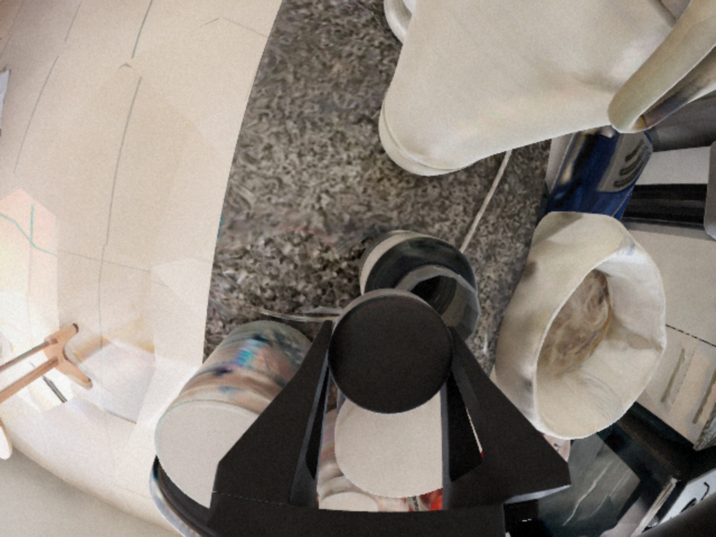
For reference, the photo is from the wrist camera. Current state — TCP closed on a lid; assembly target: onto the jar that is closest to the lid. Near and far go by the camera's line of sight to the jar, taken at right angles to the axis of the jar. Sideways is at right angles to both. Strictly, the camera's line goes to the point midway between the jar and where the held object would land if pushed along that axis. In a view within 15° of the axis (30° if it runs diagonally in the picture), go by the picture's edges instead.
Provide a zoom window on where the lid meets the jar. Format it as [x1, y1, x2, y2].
[210, 120, 580, 490]
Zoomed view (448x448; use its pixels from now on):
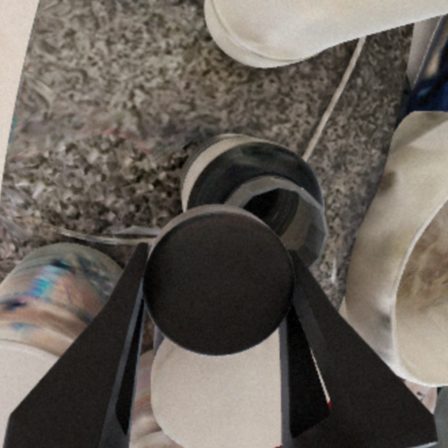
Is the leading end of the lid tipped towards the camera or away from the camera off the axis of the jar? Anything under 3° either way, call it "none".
away
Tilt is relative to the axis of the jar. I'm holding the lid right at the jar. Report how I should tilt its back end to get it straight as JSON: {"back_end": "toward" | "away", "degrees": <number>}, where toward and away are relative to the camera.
{"back_end": "away", "degrees": 6}
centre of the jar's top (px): [278, 238]
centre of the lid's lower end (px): [215, 270]
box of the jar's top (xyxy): [224, 185, 327, 287]
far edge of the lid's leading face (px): [247, 322]
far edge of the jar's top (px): [300, 279]
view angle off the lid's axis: 17°
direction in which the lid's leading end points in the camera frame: [0.00, -0.07, 1.00]
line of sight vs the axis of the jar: 24°
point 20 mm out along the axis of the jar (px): [294, 256]
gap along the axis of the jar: 11.9 mm
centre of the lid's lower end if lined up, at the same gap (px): [287, 248]
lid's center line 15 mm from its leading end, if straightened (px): [221, 288]
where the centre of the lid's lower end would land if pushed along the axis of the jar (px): [211, 258]
